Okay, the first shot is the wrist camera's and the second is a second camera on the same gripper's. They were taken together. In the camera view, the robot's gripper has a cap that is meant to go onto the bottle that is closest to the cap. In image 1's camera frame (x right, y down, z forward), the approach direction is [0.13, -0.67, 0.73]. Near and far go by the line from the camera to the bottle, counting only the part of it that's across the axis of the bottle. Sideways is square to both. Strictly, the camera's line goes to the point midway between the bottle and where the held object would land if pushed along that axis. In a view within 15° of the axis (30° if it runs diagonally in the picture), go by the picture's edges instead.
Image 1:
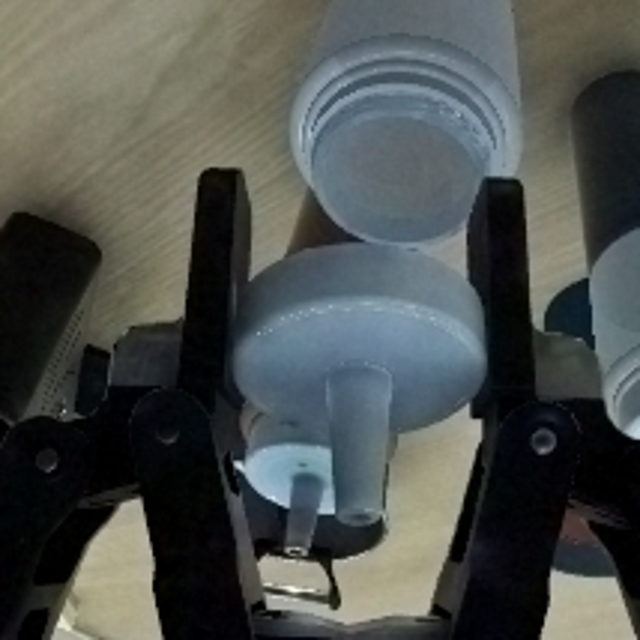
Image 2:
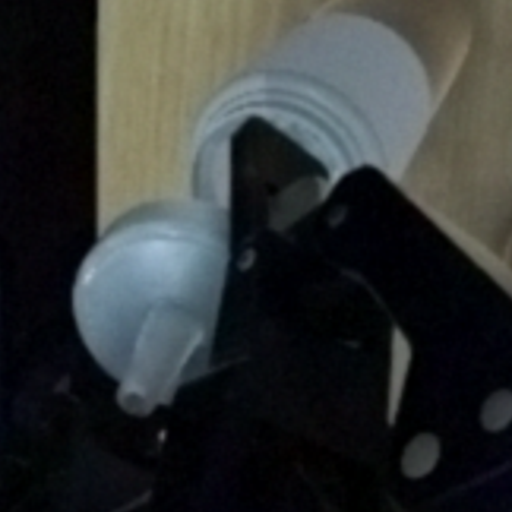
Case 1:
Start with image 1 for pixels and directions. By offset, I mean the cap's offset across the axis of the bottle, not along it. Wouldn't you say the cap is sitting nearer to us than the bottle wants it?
No

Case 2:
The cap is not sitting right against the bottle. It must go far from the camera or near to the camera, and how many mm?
Near to the camera, by 2.5 mm.

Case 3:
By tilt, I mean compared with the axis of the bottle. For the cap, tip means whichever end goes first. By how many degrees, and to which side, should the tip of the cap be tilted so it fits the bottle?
7° to the right

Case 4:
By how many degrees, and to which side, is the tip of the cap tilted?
7° to the left

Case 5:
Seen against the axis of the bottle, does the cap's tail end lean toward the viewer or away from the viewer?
Away

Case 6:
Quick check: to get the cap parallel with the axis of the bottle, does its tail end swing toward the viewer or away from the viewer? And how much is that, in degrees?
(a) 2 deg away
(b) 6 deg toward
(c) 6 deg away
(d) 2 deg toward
b

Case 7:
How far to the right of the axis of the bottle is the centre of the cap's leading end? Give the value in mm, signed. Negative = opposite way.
-3.0

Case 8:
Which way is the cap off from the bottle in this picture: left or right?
left
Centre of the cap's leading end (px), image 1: [359, 324]
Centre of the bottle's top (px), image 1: [398, 183]
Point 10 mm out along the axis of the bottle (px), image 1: [394, 216]
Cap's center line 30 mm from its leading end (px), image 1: [358, 495]
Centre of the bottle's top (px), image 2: [261, 197]
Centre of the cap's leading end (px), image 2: [191, 293]
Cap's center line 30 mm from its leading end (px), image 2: [140, 388]
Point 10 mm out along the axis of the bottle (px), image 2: [244, 217]
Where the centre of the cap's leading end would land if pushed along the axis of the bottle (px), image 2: [260, 213]
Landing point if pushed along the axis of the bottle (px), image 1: [381, 191]

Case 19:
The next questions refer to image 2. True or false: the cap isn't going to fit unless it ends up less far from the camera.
True

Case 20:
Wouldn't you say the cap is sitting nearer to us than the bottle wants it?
No
